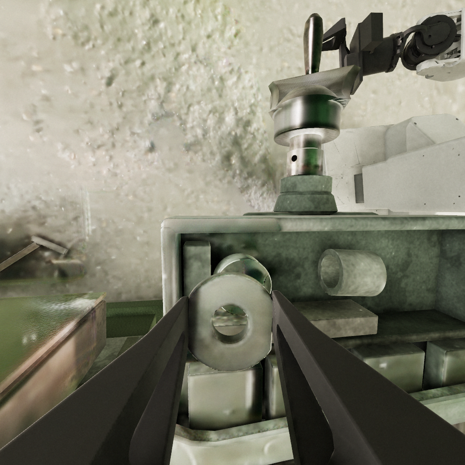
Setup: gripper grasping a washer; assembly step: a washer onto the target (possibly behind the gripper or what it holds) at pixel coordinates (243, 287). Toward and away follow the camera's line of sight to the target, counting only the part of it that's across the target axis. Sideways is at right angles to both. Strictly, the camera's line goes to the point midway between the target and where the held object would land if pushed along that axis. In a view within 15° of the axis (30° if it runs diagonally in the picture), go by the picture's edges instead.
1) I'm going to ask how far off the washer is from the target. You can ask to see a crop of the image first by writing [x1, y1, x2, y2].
[130, 240, 310, 420]
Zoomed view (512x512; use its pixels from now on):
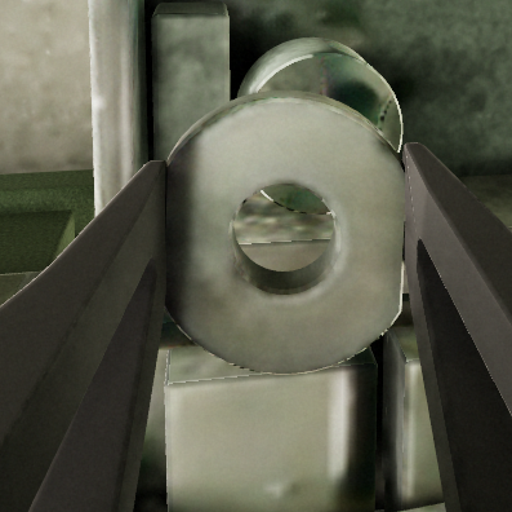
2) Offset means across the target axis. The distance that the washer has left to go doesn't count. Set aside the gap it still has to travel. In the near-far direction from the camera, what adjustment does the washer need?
Move it farther from the camera.
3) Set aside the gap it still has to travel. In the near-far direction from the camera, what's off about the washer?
It's too near the camera.
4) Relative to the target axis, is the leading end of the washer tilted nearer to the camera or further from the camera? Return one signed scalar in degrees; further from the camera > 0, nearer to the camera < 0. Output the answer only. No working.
5.9
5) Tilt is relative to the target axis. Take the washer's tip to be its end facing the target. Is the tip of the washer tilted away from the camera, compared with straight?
Yes
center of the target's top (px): (323, 135)
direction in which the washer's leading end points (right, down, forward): [-0.01, -0.05, 1.00]
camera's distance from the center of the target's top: 15.9 cm
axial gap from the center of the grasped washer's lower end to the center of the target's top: 42 mm
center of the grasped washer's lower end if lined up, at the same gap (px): (367, 216)
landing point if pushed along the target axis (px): (261, 137)
